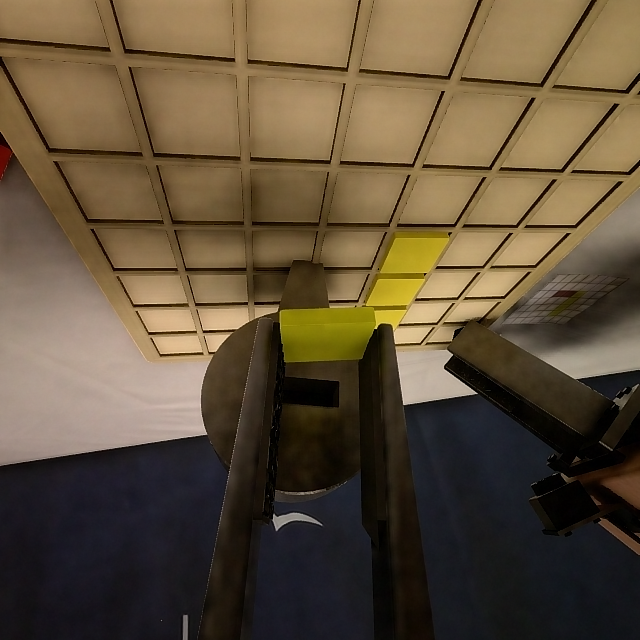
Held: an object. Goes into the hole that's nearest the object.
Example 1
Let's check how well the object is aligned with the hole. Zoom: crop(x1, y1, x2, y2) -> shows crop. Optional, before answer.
crop(200, 240, 410, 450)
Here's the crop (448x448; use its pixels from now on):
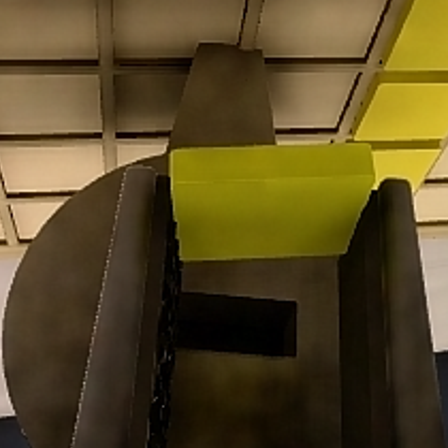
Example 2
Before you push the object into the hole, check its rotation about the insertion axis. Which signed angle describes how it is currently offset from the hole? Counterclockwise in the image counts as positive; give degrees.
+6°
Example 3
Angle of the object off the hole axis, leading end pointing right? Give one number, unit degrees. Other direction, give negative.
+5
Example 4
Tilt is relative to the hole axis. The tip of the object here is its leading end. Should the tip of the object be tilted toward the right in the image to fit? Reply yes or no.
no
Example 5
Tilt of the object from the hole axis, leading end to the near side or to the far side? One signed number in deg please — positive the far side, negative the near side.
+3
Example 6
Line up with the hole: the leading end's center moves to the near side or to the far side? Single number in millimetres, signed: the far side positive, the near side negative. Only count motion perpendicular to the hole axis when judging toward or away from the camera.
-3.9
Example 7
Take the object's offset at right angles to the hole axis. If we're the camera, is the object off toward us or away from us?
away from us
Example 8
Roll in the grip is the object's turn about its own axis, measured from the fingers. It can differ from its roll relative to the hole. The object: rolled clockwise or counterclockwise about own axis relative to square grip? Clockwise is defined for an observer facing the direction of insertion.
counterclockwise
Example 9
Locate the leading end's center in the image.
[262, 243]
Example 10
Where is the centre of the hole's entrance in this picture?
[211, 321]
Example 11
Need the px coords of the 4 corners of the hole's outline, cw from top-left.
[127, 286], [297, 301], [296, 357], [120, 343]
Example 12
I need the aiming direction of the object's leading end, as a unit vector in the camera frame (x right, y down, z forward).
[-0.05, 0.47, 0.88]
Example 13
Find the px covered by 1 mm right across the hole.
5.7
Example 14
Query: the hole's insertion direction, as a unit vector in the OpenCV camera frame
[-0.14, 0.50, 0.86]
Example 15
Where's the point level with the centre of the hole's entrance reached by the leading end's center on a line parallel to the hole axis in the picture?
[239, 308]
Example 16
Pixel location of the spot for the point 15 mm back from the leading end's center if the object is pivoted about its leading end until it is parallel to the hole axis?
[278, 195]
